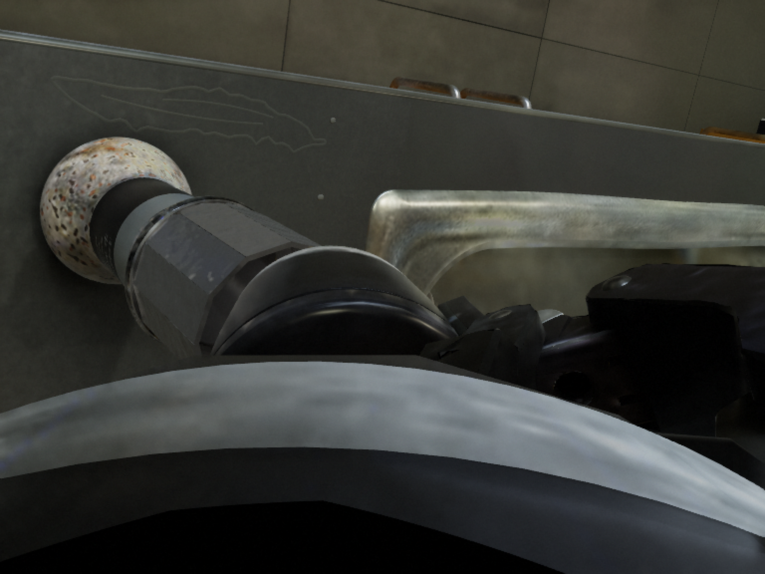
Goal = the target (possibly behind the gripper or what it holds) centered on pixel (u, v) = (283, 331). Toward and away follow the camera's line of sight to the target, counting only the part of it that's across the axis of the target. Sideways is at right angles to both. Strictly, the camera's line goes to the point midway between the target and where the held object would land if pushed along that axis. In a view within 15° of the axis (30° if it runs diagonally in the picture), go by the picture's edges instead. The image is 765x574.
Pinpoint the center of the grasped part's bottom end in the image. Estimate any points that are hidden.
[329, 341]
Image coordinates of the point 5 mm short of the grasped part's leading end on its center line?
[330, 349]
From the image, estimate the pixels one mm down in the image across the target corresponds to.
3.8
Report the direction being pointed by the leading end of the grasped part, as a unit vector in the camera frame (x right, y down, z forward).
[-0.12, -0.33, 0.93]
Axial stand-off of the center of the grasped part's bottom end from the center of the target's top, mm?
16.2 mm
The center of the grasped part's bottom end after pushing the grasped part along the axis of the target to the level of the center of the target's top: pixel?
[298, 318]
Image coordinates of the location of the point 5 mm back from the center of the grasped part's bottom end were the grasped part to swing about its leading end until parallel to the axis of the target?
[340, 348]
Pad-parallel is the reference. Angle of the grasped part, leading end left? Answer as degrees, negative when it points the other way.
0
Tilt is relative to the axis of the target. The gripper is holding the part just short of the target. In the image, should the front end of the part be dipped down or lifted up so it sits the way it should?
down
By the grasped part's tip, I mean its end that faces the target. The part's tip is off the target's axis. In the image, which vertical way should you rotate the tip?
Down
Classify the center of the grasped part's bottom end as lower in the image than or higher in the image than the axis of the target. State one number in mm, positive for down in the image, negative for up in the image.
-5.0
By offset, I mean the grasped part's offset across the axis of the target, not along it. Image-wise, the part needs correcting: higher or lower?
Lower
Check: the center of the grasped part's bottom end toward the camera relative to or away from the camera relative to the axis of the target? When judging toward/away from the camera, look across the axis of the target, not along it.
away
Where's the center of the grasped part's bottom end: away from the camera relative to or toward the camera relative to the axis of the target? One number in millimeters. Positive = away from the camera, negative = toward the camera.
+1.3
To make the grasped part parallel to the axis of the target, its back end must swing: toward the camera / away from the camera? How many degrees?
away, 22 deg
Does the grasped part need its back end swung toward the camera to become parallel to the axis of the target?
no
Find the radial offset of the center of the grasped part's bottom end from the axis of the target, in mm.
5.2 mm
